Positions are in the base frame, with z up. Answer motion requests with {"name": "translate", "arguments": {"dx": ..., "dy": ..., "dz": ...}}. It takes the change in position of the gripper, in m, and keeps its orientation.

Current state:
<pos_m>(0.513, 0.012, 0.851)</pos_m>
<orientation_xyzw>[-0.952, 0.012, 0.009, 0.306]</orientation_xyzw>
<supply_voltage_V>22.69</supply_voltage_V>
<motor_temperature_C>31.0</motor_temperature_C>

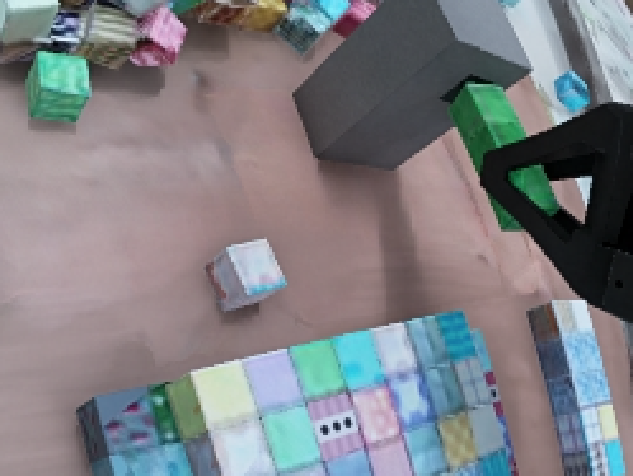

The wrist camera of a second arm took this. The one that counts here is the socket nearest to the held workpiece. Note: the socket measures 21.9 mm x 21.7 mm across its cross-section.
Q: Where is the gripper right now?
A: (0.513, 0.012, 0.851)

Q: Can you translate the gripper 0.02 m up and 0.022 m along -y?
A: {"name": "translate", "arguments": {"dx": 0.000, "dy": -0.022, "dz": 0.020}}
